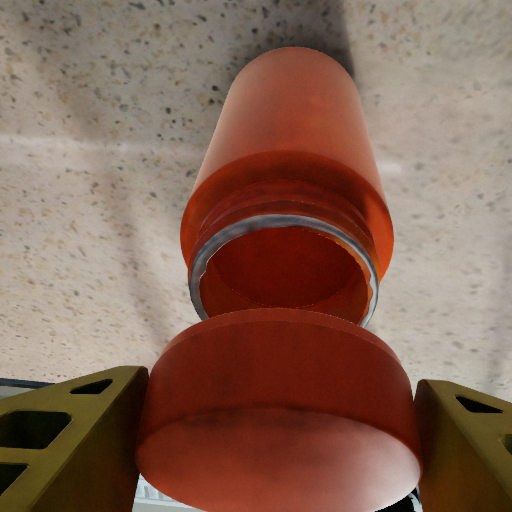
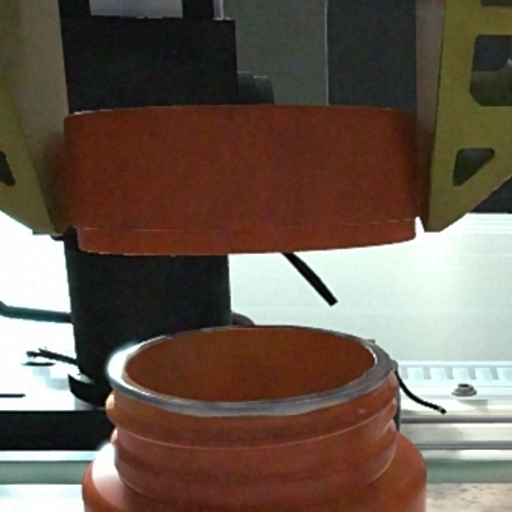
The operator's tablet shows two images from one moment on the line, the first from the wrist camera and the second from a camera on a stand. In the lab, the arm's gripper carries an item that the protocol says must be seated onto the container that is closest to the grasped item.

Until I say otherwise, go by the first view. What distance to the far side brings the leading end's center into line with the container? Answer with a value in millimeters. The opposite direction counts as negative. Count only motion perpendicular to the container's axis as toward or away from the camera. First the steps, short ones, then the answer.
The first view: leading end at (278, 385), container at (282, 297)
The second view: leading end at (252, 241), container at (253, 359)
Let g be the gap along the axis, d the offset away from the first view's camera, and s the offset to the right in the first view
s ≈ 0.2 mm
In the first view it looks 17.9 mm out along the axis: 0.67 g + 0.74 d = 17.9
In the second view it looks 17.8 mm out along the axis: 0.96 g + 0.29 d + 0.03 s = 17.8
Solving: g = 15.5 mm, d = 10.2 mm
Final answer: -10.2

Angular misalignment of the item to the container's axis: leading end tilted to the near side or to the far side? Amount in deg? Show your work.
If it were straight, the item would be seen about 53° from end-on
It's seen about 59° from end-on
Its rear end leans 59 - 53 = 6° to the far side, so its leading end points to the near side
Final answer: 6° to the near side

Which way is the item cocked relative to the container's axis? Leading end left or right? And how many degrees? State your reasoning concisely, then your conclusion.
Leading end at (278, 385)
10 mm back along its center line: (277, 432)
If it were straight, that would be at (275, 429)
The difference has a component of 1.5 px right
At about 5.32 px/mm, that's 1.5 / 5.32 = 0.3 mm
Its rear end leans asin(0.3 / 10) = 2° that way, so its leading end points left
Final answer: 2° left
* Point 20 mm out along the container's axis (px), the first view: (278, 371)
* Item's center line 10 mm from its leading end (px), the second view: (247, 173)
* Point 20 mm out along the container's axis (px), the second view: (246, 223)
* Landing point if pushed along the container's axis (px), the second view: (256, 340)
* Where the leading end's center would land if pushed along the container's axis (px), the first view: (281, 329)

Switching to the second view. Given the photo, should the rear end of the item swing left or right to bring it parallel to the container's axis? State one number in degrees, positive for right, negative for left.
1

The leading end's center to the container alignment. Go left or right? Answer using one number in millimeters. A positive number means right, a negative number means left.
-0.7

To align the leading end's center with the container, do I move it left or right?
Left
